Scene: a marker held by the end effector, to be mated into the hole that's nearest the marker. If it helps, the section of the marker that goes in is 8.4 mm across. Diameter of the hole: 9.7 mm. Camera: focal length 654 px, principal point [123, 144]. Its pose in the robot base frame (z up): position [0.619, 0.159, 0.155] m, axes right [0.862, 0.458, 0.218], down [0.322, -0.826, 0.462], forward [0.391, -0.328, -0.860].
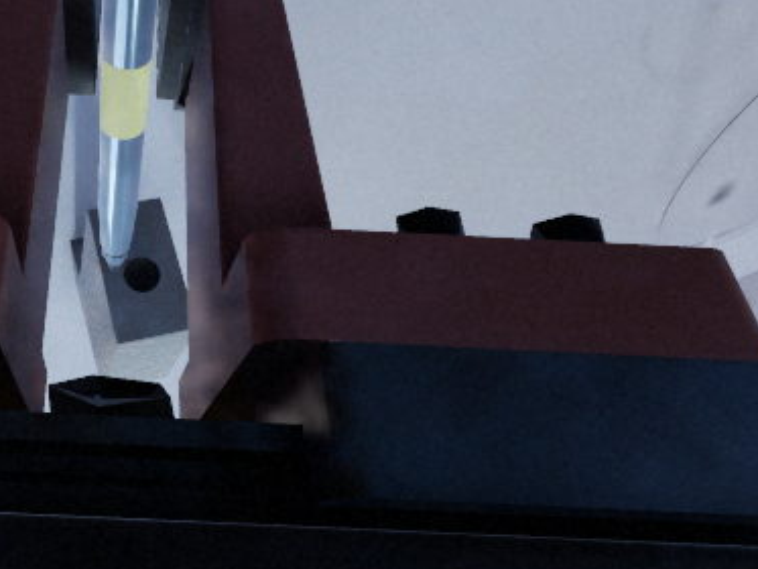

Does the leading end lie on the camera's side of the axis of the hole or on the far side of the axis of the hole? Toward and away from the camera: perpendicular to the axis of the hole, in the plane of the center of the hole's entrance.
camera's side

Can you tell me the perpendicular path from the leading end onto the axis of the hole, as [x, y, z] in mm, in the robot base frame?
[7.2, 4.5, -0.7]

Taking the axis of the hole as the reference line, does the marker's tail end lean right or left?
left

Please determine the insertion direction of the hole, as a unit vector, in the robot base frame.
[0.42, -0.75, -0.51]

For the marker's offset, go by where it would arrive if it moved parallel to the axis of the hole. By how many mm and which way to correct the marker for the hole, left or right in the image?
7.2 mm right

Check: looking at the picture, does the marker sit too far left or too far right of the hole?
Too far left

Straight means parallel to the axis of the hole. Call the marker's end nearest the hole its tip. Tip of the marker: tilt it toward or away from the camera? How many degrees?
Away, 10°

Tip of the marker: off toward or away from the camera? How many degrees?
Toward, 10°

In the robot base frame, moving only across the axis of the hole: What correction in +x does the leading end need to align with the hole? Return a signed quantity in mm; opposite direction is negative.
7.2
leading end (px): [114, 267]
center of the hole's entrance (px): [141, 274]
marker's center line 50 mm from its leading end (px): [122, 127]
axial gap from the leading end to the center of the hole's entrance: 10.7 mm
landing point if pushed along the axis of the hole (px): [111, 282]
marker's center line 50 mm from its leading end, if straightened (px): [136, 169]
